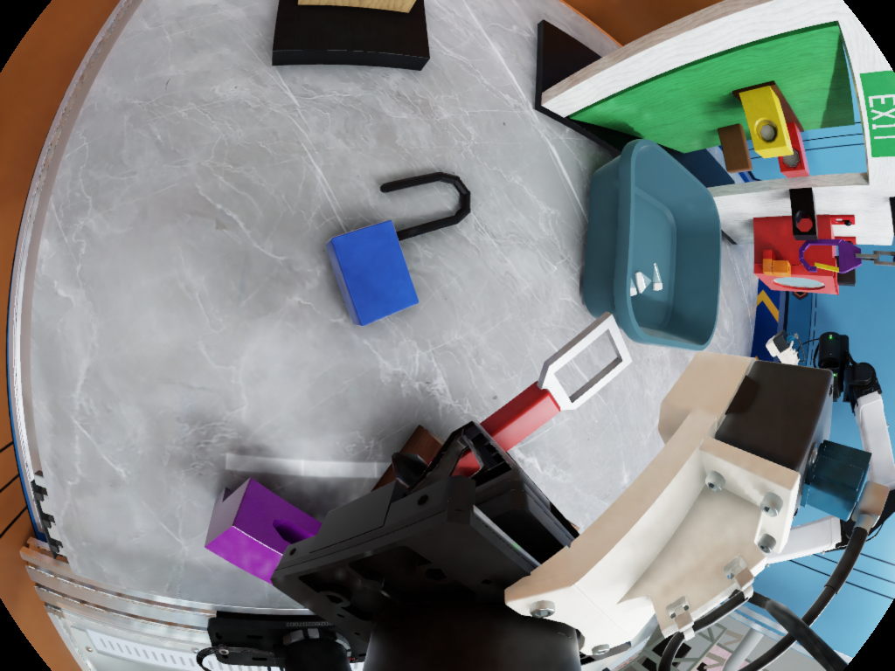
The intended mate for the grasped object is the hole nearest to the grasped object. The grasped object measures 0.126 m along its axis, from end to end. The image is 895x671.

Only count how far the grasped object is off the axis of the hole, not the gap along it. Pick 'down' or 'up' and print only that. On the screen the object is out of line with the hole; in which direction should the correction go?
up

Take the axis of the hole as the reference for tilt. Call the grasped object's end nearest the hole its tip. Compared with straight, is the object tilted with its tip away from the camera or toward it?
It's tilted with its tip toward the camera.

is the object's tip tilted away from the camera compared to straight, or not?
no
